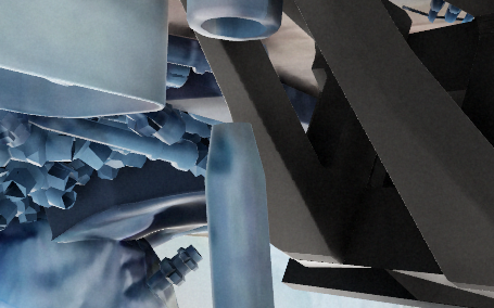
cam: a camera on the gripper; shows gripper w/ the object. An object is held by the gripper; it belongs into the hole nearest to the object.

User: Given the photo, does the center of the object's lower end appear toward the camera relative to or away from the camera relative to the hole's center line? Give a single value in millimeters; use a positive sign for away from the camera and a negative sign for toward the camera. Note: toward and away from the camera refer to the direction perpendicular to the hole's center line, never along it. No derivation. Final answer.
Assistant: 7.8
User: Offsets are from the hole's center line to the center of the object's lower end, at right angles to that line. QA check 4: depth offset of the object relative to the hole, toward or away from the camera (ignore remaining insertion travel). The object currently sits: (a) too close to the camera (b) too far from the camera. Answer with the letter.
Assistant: b
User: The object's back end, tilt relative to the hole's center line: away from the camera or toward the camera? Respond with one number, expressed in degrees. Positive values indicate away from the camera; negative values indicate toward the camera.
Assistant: 0
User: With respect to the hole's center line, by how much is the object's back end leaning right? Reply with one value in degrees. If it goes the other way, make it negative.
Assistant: 7
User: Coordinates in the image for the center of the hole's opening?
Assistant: (233, 27)
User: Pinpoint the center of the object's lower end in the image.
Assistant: (231, 125)
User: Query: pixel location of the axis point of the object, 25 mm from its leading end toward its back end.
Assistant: (241, 270)
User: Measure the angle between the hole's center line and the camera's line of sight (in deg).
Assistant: 73°
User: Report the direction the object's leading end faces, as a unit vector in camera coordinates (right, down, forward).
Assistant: [-0.07, -1.00, 0.02]
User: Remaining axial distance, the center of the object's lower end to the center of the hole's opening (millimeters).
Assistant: 14.5 mm
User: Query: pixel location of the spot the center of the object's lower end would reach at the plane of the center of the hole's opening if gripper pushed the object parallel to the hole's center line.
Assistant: (235, 41)
